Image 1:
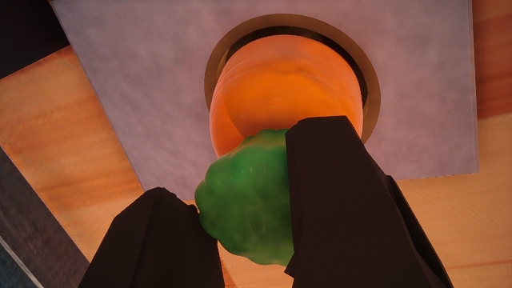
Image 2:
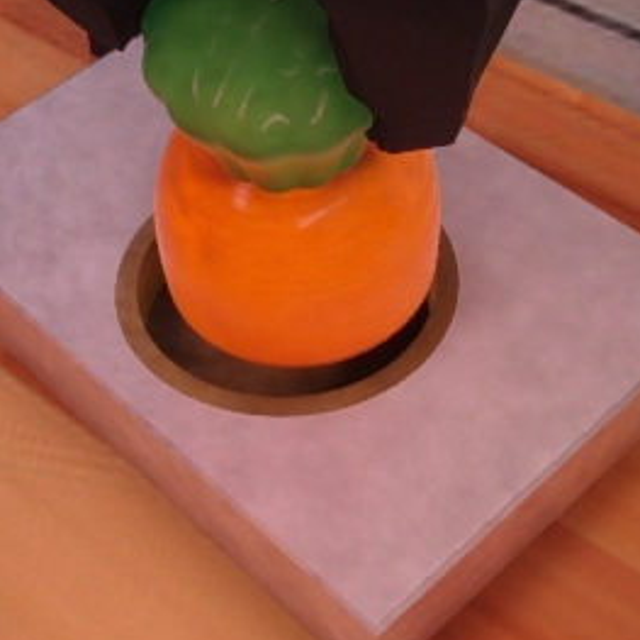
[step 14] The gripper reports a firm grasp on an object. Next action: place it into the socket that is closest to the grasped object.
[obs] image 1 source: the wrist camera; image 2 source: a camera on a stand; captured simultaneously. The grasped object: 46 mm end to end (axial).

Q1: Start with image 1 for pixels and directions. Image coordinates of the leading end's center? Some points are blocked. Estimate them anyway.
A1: [287, 100]
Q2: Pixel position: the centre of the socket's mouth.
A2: [287, 102]
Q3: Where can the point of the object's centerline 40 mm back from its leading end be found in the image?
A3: [270, 211]
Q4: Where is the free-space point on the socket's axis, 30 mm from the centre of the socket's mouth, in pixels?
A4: [266, 165]
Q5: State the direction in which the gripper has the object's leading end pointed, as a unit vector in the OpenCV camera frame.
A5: [0.13, -0.61, 0.78]
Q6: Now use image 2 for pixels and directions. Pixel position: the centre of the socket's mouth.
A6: [284, 274]
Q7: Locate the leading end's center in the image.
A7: [299, 253]
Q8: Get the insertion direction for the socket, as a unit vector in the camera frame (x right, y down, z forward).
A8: [0.07, 0.56, 0.83]
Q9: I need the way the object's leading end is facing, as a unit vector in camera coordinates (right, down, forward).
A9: [0.11, 0.47, 0.88]
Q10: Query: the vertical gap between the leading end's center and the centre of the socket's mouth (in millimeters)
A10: 3.3 mm
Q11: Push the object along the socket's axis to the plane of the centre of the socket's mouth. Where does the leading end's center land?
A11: [300, 269]
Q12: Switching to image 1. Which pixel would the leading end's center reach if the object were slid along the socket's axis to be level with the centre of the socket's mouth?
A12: [289, 94]
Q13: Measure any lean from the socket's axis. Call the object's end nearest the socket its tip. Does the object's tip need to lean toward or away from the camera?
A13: It needs to lean away from the camera.
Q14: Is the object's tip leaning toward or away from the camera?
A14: It's leaning toward the camera.
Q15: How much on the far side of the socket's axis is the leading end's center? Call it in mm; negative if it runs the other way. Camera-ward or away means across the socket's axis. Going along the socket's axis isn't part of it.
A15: -2.3
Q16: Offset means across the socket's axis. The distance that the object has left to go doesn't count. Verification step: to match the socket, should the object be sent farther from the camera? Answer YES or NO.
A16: YES
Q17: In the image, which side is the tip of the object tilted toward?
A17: Left
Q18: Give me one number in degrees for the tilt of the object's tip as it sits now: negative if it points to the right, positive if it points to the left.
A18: +5°
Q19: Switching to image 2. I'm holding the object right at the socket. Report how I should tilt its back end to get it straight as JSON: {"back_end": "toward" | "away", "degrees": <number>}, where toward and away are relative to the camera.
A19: {"back_end": "away", "degrees": 6}
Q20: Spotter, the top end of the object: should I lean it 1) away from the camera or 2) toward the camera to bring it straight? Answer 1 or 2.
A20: 1
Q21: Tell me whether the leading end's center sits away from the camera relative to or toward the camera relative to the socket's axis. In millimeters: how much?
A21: away, 0.7 mm
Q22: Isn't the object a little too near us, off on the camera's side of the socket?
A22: No
